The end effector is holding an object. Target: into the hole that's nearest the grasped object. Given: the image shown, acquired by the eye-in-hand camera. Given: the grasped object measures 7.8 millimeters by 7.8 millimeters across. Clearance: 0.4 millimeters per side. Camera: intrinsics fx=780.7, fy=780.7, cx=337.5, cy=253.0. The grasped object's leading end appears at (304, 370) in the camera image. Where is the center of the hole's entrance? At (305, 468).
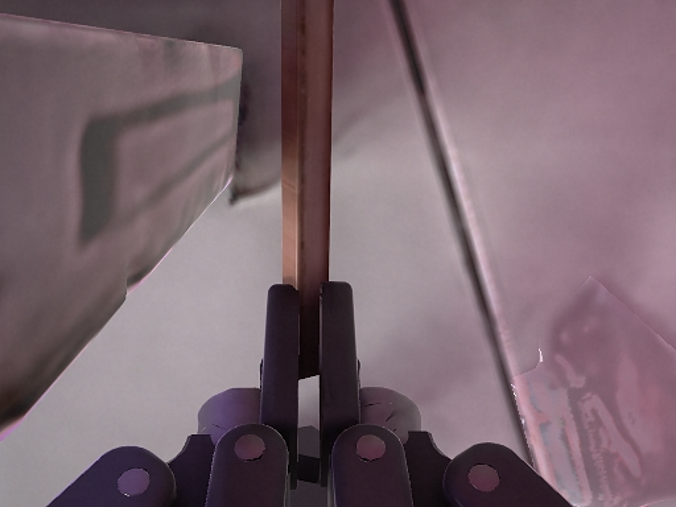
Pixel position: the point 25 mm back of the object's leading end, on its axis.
(305, 266)
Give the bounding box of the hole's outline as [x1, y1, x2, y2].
[286, 452, 323, 484]
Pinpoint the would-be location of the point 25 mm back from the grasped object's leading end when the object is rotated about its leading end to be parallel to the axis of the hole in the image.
(328, 278)
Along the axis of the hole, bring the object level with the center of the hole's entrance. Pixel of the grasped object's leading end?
(278, 472)
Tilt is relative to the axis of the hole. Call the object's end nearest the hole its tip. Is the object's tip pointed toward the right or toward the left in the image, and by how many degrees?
Toward the right, 12.5°
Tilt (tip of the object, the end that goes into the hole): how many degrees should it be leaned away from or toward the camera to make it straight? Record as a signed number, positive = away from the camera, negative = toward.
7.9°
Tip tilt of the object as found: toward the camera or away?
As found, the tip is tilted 7.9° toward the camera.
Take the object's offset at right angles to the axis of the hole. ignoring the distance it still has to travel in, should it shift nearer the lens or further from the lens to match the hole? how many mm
further from the lens, 4 mm
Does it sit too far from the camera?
No.
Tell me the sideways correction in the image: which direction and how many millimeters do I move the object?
Right, 6 mm
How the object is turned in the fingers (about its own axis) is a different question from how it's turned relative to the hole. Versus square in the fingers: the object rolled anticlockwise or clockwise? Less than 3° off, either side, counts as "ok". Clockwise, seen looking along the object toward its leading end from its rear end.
anticlockwise
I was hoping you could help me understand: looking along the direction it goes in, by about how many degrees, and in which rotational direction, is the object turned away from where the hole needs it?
31.2° counterclockwise
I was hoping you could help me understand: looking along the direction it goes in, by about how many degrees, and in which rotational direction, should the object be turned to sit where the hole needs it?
31.2° clockwise
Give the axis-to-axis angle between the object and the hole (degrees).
14.8
